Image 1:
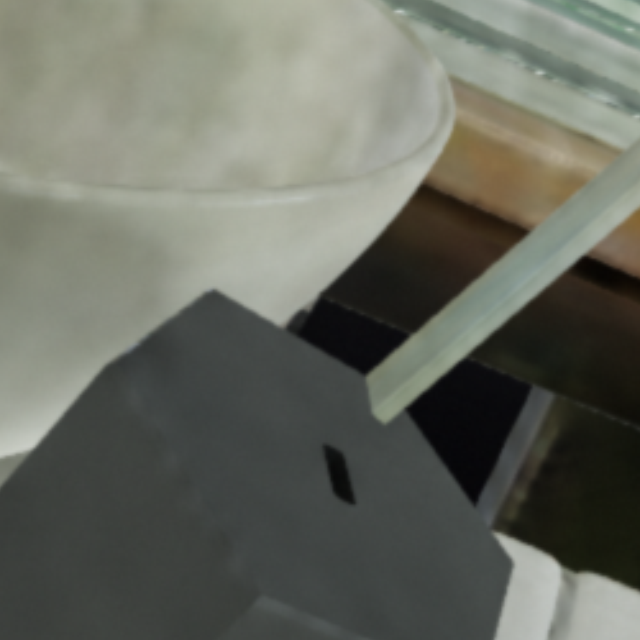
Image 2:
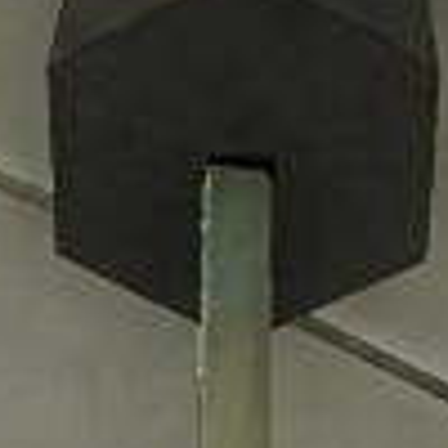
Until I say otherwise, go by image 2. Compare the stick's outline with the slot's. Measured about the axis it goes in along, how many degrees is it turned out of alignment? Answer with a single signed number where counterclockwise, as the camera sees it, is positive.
-7.9 degrees

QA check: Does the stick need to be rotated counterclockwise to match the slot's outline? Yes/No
Yes

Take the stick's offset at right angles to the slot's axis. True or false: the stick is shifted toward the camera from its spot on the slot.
True

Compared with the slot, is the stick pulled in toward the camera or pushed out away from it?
Pulled in

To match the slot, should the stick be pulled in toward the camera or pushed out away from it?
Pushed out

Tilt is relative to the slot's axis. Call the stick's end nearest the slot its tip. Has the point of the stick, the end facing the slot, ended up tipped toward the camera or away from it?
Toward the camera
